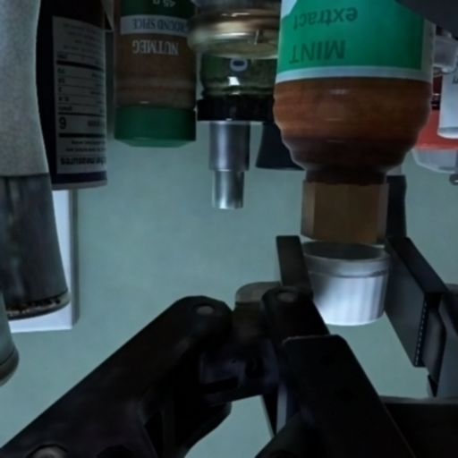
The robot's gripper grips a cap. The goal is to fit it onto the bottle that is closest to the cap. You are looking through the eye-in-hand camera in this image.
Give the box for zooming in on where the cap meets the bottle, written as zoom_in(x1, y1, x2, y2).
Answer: zoom_in(280, 210, 420, 350)
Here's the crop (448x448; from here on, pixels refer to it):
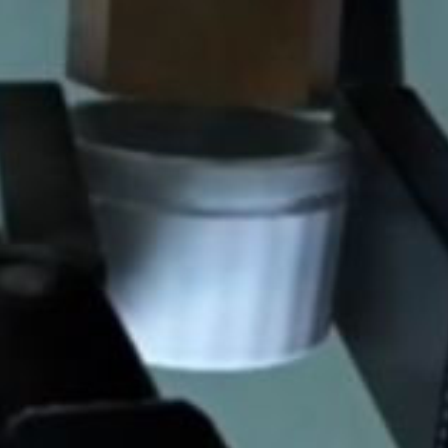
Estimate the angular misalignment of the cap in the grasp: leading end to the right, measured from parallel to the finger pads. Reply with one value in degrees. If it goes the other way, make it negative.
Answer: 0
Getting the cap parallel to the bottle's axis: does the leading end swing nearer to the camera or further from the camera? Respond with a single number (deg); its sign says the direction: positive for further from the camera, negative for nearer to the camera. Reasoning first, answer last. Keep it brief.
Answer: Leading end at (193, 127)
10 mm back along its center line: (187, 230)
If it were straight, that would be at (187, 230)
The difference has a component of 0.6 px further from the camera
At about 2.49 px/mm, that's 0.6 / 2.49 = 0.2 mm
Its rear end leans asin(0.2 / 10) = 1° that way, so its leading end points nearer to the camera
Answer: 1
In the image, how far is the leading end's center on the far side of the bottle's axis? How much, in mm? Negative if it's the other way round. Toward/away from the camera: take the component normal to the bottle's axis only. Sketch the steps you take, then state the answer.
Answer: Leading end at (193, 127), bottle at (199, 83)
Gap along the axis ≈ 4.4 mm
Pushed straight on, it lands at (195, 81)
Its miss has a component of 2.5 px further from the camera
Scale that way ≈ 1.66 px/mm
Offset = 2.5 / 1.66 = 1.5 mm
Answer: 1.5
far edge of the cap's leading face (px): (194, 97)
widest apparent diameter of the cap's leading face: 325 px
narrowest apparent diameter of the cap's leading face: 65 px
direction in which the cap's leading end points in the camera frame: [0.02, -0.98, -0.18]
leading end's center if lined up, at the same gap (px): (196, 130)
